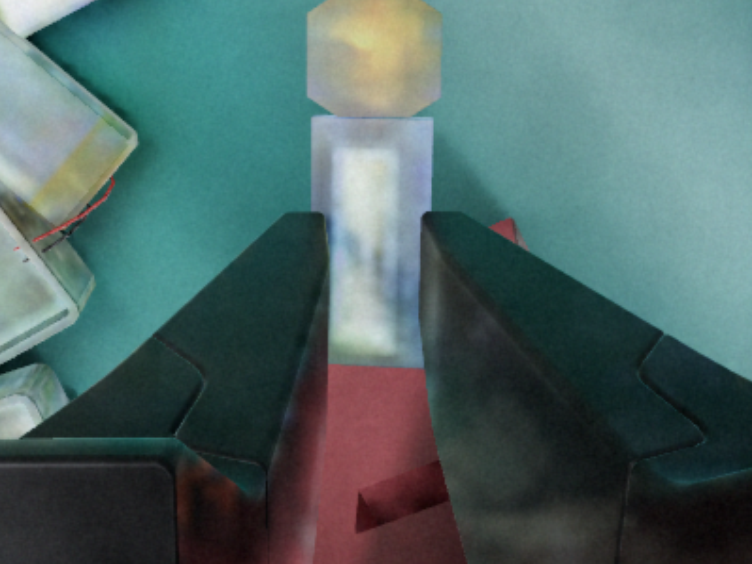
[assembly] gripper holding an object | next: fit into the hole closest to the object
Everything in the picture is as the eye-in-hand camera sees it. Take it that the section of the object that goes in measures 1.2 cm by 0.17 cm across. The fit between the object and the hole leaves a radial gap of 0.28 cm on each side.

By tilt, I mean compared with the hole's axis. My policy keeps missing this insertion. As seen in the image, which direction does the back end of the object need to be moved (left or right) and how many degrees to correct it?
Left, 27 degrees
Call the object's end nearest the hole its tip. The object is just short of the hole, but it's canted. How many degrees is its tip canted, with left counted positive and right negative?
+27°
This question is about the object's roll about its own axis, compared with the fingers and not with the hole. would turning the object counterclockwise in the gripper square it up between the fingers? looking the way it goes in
yes
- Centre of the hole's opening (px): (431, 484)
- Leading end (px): (368, 363)
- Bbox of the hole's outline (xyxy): [354, 434, 512, 535]
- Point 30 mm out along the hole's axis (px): (301, 242)
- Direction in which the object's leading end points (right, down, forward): [0.00, 0.99, 0.14]
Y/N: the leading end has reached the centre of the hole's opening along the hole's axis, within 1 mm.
No
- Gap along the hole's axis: 15.2 mm
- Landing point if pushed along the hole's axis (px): (433, 483)
